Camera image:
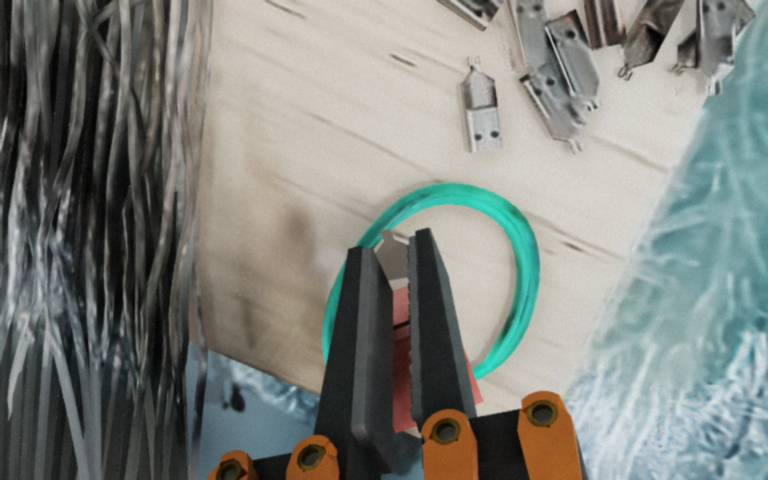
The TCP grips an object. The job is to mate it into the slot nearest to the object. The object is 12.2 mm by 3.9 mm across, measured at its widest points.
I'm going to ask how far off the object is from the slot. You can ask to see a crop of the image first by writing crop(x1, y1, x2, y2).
crop(350, 170, 520, 340)
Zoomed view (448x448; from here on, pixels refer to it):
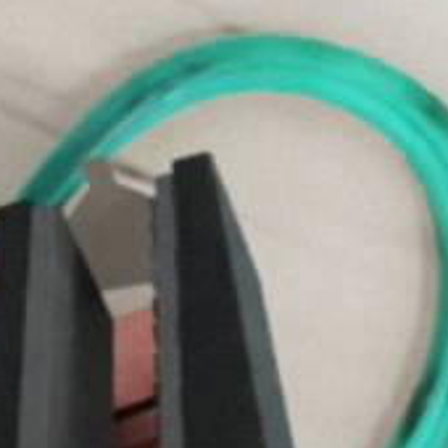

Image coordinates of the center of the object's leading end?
[143, 293]

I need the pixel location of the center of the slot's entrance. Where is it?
[162, 398]

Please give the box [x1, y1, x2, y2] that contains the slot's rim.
[110, 375, 215, 423]

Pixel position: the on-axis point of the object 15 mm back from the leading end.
[101, 194]

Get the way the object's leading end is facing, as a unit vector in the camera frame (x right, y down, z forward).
[0.33, 0.77, 0.55]

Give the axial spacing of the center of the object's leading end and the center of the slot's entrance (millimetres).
13.2 mm

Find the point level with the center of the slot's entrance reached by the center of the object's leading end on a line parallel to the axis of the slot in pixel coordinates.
[182, 396]

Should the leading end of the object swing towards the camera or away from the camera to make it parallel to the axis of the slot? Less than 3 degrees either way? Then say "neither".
towards

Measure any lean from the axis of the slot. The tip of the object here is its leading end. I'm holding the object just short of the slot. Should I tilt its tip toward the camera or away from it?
Toward the camera.

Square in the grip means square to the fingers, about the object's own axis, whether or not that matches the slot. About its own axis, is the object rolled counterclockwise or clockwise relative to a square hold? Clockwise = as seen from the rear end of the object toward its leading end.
clockwise

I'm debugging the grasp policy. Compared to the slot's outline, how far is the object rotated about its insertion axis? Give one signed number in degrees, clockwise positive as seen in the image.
18°

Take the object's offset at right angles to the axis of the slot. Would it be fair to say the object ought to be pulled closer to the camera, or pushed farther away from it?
pushed

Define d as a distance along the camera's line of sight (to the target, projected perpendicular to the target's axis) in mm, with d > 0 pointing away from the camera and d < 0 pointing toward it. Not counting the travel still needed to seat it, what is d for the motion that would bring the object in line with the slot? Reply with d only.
2.0
